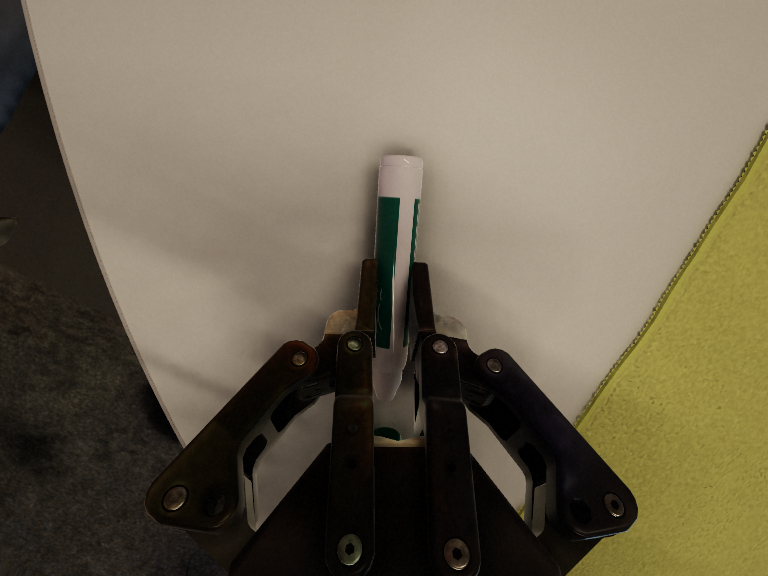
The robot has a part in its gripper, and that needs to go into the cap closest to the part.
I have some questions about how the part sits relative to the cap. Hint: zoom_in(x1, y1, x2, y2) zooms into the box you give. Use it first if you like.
zoom_in(300, 270, 480, 450)
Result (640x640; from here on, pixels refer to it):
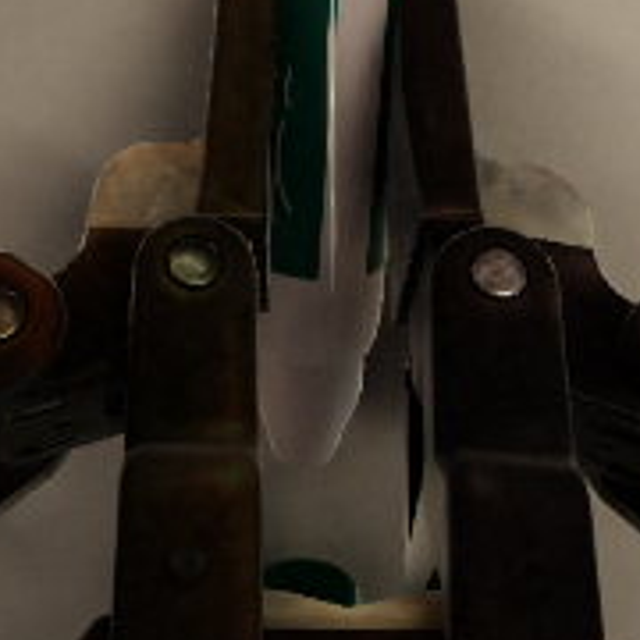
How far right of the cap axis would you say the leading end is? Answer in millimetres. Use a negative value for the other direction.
0.1
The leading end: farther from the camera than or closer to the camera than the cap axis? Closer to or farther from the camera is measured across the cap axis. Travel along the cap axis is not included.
Closer
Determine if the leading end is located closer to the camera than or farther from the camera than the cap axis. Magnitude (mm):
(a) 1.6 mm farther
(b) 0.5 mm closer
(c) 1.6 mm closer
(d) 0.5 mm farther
c
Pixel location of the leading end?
[302, 451]
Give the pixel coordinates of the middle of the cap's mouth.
[301, 592]
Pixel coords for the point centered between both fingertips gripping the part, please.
[330, 16]
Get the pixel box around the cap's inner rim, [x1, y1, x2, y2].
[249, 560, 354, 626]
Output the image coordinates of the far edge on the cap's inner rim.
[301, 560]
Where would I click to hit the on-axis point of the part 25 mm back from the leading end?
[314, 278]
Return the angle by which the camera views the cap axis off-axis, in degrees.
55
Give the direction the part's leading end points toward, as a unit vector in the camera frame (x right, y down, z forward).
[-0.06, 0.97, 0.24]
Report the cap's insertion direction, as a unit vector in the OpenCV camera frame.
[0.00, 0.97, 0.22]
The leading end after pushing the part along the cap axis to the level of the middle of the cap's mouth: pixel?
[301, 599]
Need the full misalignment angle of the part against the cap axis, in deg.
3
